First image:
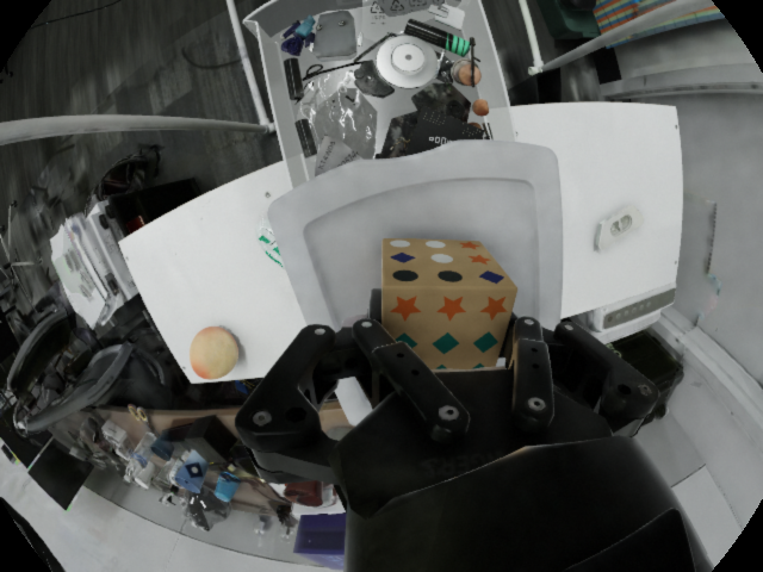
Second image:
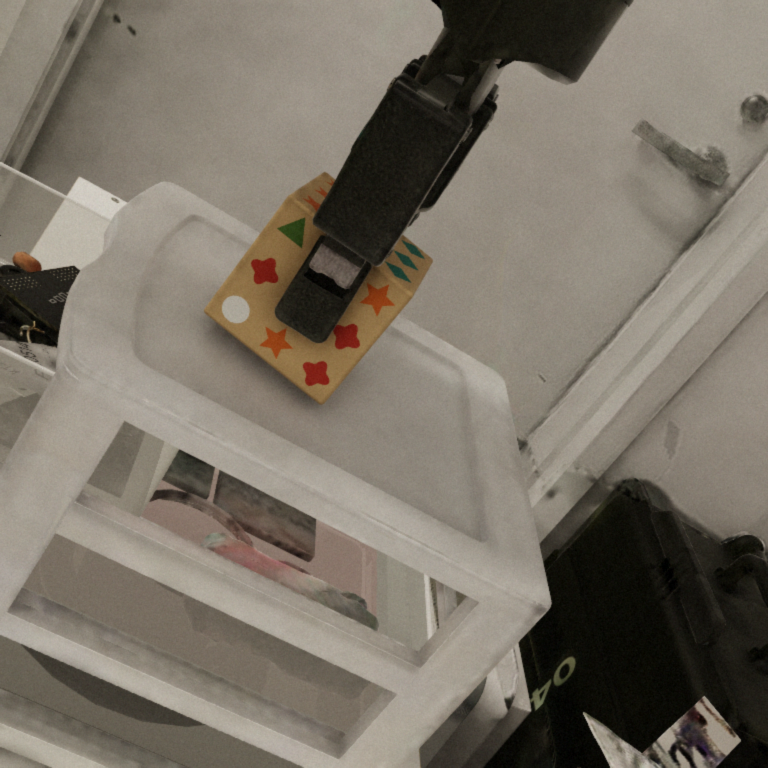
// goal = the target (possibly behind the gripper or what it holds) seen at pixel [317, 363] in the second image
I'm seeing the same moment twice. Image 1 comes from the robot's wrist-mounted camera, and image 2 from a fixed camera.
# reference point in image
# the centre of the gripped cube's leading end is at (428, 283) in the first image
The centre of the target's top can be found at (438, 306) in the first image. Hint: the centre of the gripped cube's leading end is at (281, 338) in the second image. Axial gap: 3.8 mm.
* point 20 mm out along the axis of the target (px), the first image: (442, 322)
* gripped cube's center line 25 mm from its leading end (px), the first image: (435, 304)
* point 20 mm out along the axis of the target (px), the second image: (343, 326)
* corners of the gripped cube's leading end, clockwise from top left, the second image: (201, 312), (245, 275), (351, 360), (321, 407)
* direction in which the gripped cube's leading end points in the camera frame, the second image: [-0.60, 0.71, 0.36]
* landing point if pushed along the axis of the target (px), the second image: (276, 345)
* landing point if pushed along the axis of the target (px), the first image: (428, 280)

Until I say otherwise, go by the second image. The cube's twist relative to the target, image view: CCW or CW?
CW

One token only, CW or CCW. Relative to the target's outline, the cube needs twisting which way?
CCW

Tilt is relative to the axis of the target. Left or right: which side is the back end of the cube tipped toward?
Right

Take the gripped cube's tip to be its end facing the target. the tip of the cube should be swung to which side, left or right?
right

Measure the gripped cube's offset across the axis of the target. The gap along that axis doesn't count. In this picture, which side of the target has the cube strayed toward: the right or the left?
It has strayed toward the left.

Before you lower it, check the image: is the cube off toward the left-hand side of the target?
Yes

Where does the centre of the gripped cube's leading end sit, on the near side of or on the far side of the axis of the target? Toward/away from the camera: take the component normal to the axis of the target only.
near side

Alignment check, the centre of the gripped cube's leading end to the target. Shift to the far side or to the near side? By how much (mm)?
7 mm to the far side

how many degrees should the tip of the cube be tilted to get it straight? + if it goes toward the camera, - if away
-2.5°

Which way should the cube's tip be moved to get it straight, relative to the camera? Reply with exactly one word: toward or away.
away

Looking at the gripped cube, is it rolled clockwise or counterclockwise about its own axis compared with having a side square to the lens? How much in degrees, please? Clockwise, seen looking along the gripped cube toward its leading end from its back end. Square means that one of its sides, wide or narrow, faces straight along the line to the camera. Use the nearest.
1.4 degrees clockwise

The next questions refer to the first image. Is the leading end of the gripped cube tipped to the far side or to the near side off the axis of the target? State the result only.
near side

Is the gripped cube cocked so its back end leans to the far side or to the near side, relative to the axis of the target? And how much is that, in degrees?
4.8 degrees to the far side
